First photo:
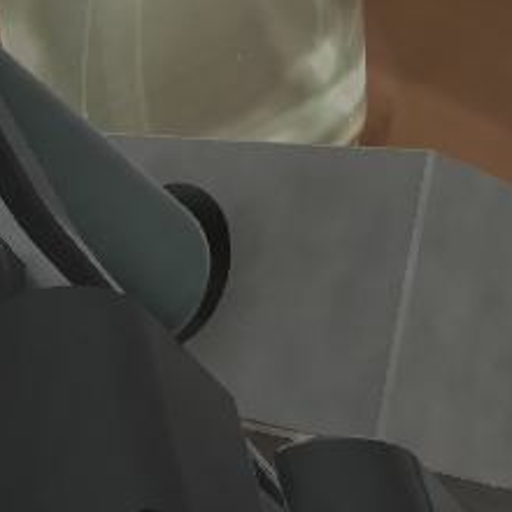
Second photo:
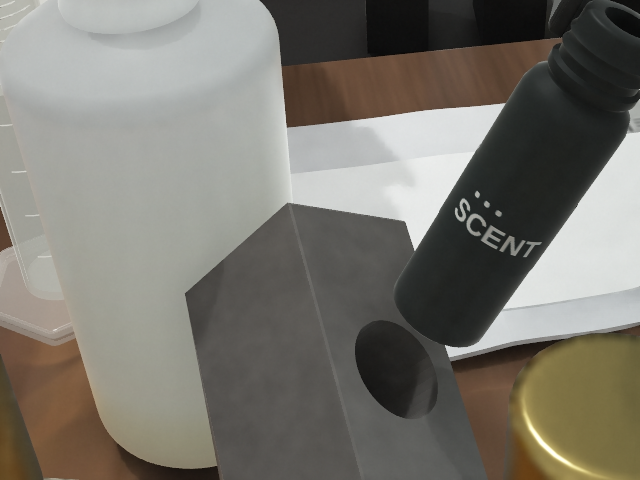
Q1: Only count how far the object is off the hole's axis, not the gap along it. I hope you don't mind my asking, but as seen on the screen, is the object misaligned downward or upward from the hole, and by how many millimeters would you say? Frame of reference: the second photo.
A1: Upward, 5.8 mm
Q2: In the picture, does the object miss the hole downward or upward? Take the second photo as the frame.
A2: It misses upward in the picture.
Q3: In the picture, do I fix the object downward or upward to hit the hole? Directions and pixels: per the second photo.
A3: Fix it downward in the picture.
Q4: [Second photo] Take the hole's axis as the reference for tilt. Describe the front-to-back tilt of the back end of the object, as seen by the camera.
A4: Leaning toward the camera
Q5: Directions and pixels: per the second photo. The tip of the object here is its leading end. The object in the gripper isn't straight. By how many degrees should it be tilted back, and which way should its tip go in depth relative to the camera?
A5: 2°, tip toward the camera
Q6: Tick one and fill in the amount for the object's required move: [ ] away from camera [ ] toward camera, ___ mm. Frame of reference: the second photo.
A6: Toward camera, 6.9 mm
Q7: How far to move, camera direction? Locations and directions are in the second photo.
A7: 6.9 mm toward the camera.
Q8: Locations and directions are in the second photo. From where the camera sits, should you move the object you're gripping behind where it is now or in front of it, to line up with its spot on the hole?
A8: In front
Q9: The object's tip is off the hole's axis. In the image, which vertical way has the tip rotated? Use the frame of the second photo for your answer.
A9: Down
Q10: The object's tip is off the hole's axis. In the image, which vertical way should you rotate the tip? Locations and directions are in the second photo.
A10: Up
